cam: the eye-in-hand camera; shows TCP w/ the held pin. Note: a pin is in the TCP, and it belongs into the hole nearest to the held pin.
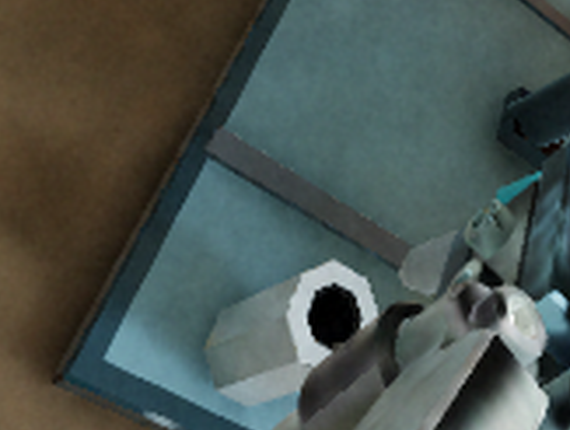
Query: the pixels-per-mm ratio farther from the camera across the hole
4.0
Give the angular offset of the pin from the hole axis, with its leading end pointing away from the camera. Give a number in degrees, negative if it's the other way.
9
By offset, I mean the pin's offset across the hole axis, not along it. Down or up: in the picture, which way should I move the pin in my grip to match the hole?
down
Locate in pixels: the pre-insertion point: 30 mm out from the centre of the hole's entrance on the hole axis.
(421, 283)
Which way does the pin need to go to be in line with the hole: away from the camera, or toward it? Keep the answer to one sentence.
It needs to go toward the camera.
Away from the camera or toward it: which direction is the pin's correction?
Toward the camera.
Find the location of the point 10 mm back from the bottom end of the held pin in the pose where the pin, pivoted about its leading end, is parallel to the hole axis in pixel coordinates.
(441, 261)
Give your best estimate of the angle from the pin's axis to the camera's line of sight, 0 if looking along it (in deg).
31
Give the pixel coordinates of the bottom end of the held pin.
(410, 274)
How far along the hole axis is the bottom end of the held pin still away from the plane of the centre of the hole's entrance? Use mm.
24.2 mm
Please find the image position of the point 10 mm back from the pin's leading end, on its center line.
(436, 265)
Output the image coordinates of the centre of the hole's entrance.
(335, 317)
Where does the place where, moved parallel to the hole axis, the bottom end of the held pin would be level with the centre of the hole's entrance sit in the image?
(343, 301)
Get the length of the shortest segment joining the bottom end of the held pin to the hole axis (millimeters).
3.8
